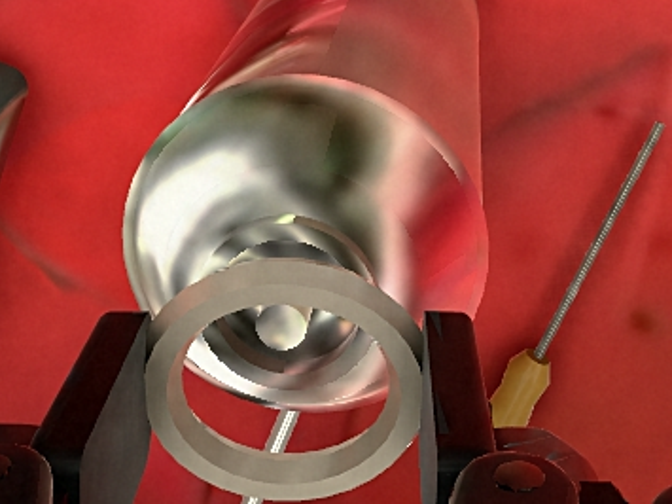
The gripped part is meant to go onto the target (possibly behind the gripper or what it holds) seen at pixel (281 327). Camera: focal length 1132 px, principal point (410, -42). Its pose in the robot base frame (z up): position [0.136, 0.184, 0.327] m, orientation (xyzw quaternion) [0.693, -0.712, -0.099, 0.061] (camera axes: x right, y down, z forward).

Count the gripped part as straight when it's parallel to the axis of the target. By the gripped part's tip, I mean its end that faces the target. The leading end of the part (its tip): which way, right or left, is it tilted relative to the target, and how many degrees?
Left, 6°
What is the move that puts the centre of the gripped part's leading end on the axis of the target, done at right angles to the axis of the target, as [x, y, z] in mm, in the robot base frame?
[-4.4, 4.1, 0.0]
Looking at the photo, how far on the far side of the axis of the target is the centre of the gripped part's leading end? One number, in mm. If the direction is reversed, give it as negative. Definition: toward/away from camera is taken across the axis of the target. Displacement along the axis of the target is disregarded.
-5.5
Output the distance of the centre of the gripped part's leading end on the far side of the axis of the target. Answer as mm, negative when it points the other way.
-5.5
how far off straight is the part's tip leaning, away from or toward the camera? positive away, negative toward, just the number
-9°
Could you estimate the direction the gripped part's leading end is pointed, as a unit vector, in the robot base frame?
[0.17, 0.06, -0.98]
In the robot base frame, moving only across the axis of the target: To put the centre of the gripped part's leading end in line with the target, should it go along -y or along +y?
+y
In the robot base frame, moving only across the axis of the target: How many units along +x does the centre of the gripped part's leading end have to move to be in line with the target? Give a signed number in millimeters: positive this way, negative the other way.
-4.4
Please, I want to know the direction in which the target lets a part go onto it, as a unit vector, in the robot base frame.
[0.00, 0.00, -1.00]
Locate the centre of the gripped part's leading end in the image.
(287, 368)
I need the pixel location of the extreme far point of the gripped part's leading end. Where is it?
(255, 470)
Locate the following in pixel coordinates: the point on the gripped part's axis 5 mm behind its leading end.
(284, 395)
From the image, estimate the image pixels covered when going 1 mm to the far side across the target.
5.7
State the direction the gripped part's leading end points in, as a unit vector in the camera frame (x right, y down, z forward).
[-0.02, -0.39, 0.92]
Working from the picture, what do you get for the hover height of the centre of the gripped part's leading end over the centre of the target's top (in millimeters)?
18.0 mm
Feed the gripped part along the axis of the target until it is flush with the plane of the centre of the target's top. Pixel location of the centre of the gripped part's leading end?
(305, 301)
